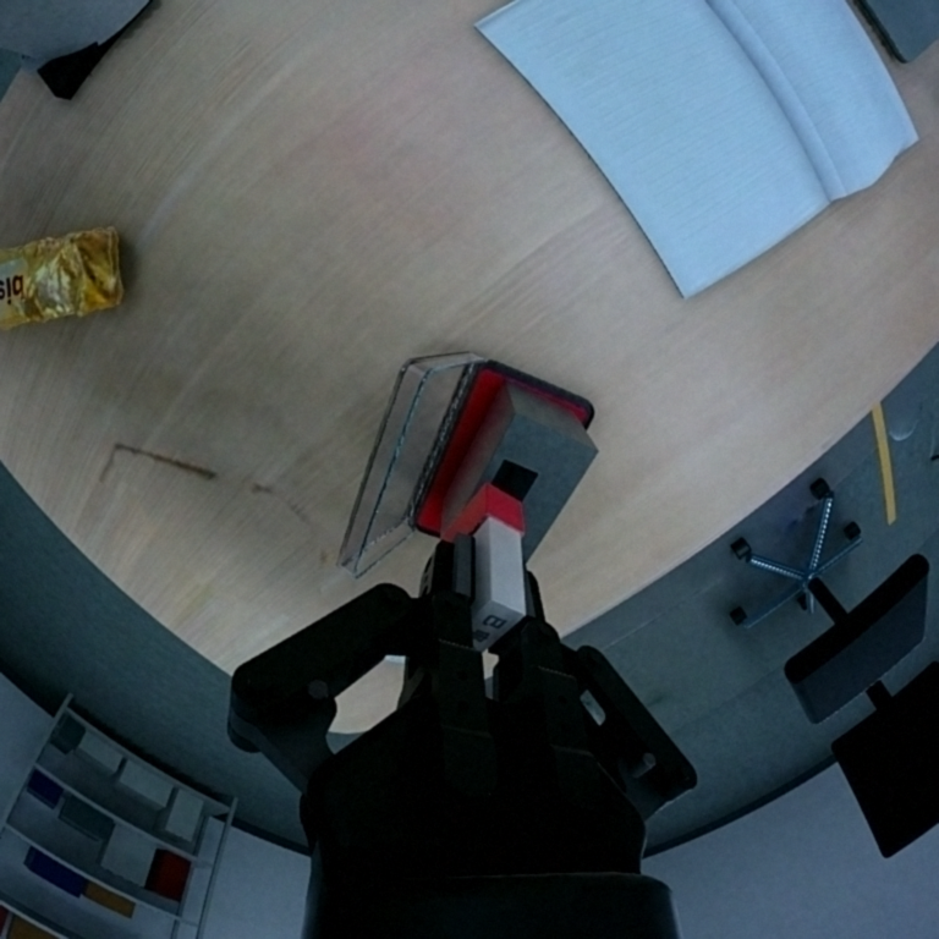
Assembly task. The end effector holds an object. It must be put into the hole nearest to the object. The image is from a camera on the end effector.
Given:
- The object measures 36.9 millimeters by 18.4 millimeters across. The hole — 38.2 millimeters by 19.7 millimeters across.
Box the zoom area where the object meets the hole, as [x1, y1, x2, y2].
[350, 390, 660, 700]
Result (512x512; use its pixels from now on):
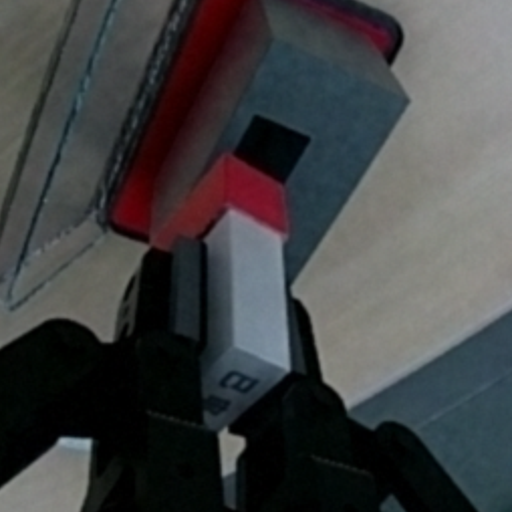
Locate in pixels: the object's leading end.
(214, 216)
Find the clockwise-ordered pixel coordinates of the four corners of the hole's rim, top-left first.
(254, 113), (312, 138), (255, 232), (200, 212)
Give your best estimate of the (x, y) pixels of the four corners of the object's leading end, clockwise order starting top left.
(225, 151), (283, 184), (204, 274), (149, 245)
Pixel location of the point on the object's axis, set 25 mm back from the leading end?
(214, 278)
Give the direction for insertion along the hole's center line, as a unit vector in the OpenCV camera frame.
[-0.02, -0.45, 0.89]
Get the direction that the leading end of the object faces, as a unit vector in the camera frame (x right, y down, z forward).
[0.02, -0.50, 0.86]
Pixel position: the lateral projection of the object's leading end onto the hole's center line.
(265, 238)
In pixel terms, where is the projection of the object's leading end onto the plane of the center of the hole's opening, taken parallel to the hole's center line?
(210, 155)
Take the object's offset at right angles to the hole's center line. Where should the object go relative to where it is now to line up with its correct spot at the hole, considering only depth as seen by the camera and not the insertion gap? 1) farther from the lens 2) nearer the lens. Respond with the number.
1
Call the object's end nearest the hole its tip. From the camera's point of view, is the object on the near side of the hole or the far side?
The near side.
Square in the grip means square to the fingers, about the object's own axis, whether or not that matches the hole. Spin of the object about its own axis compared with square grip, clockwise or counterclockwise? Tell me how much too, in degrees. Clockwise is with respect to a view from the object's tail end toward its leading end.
9° clockwise
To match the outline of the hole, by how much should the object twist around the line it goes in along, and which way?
Anticlockwise, 8°.
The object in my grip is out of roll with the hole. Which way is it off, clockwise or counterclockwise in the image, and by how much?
Clockwise, by 8°.
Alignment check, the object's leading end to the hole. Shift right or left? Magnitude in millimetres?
13.0 mm right
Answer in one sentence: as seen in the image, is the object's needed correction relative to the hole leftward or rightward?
Its needed correction is rightward.
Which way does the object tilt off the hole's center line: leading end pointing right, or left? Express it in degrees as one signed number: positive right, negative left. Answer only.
2
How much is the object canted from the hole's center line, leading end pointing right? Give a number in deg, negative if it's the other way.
2
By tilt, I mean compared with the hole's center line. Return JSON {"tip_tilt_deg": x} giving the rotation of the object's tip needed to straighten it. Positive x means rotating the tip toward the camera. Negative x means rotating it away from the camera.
{"tip_tilt_deg": -3}
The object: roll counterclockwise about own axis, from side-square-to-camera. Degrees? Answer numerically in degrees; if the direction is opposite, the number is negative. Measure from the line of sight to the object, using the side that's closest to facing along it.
-34
